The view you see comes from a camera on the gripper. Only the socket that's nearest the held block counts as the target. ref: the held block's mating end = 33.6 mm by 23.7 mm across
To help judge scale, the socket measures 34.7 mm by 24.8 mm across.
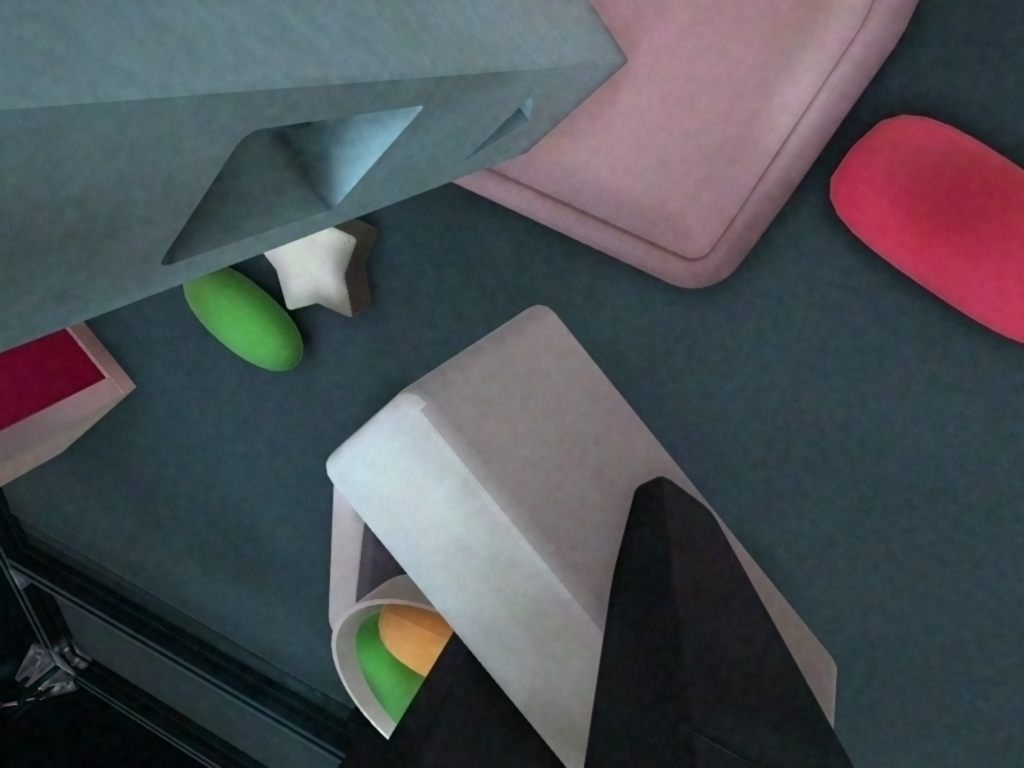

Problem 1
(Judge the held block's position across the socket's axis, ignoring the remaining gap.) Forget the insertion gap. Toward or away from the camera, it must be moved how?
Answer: Toward the camera

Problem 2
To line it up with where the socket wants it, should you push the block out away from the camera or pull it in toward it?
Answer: Pull in

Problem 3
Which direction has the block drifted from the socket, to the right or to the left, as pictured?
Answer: It has drifted to the left.

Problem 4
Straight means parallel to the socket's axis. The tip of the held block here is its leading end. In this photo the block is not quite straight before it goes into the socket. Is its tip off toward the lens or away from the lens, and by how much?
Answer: Away from the lens, 7°

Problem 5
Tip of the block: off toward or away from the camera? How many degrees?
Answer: Away, 7°

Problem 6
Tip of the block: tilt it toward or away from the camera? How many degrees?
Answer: Toward, 7°
